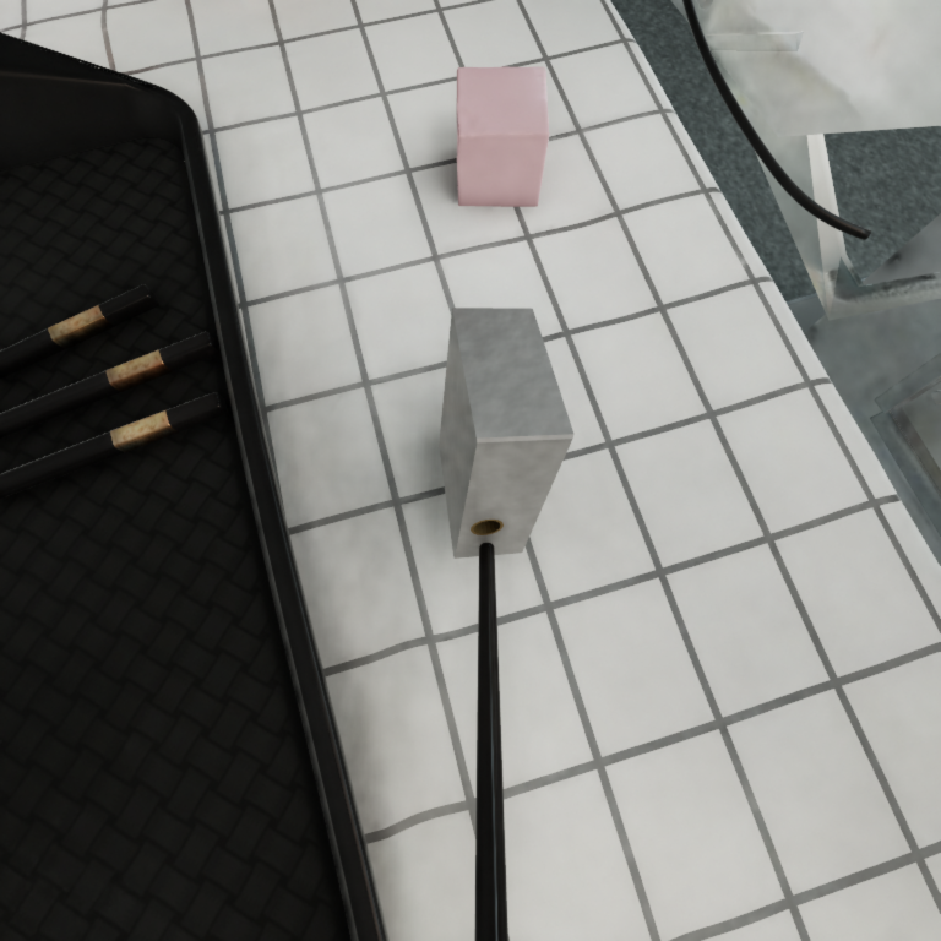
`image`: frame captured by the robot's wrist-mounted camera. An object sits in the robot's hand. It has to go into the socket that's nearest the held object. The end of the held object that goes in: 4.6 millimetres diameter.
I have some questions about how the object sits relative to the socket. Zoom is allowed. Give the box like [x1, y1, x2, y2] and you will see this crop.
[400, 470, 550, 620]
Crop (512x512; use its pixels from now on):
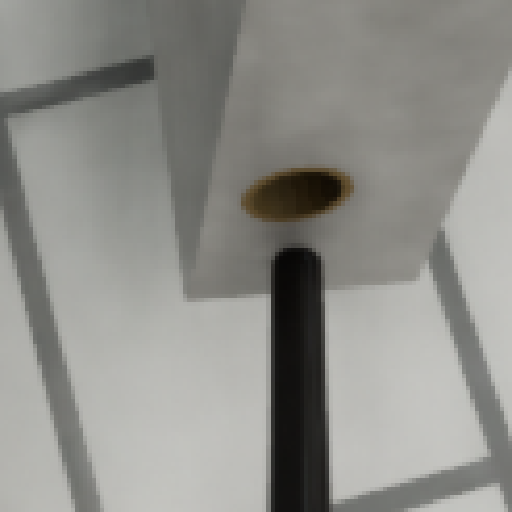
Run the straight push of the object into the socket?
No. Tilt the object's back end 8° right and 5° to the far side, pivoting on its leading end. Shift the object 1 mm right and 9 mm to the near side. Then guide it straight in.
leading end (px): (296, 254)
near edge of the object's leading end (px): (294, 241)
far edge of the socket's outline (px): (300, 216)
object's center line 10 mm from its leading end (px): (298, 372)
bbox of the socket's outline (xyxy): [251, 171, 343, 217]
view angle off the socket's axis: 63°
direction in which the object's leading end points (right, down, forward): [0.01, -0.79, 0.62]
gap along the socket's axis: 0 mm
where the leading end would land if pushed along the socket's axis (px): (295, 250)
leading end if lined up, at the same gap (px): (298, 199)
